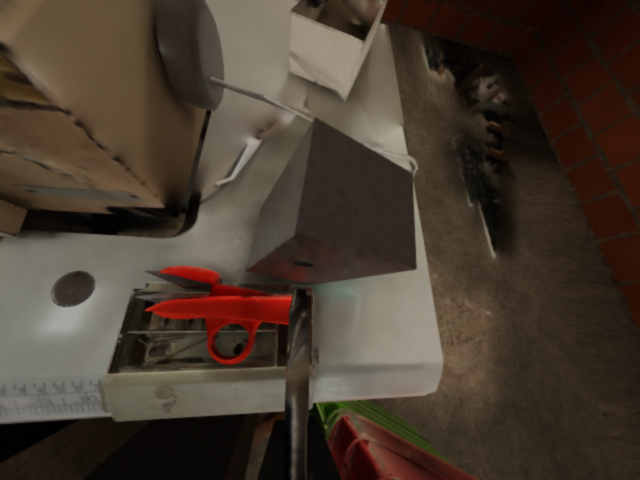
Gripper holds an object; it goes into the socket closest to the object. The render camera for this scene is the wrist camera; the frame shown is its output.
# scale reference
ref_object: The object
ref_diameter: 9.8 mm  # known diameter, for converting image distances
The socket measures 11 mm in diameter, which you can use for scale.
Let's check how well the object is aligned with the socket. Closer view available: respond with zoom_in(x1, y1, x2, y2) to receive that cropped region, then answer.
zoom_in(220, 220, 380, 380)
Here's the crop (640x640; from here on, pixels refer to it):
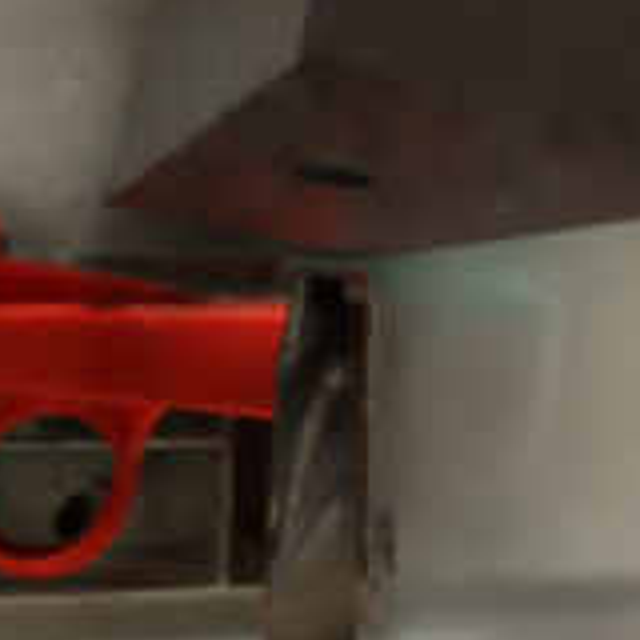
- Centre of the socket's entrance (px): (333, 177)
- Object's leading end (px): (319, 278)
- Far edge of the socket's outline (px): (331, 186)
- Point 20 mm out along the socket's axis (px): (309, 335)
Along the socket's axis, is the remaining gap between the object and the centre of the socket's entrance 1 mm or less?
No
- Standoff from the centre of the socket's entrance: 13.2 mm
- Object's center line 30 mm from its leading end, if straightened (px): (279, 552)
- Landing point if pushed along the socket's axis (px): (335, 174)
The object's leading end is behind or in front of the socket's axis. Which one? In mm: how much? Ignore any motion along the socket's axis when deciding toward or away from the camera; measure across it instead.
Hard to tell from this view: somewhere between 9.0 mm in front and 2.0 mm behind. A closer look or another angle would help.
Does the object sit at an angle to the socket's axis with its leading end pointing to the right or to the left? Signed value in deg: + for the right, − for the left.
-7
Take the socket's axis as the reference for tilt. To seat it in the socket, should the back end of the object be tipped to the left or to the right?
left
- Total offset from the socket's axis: 1.5 mm
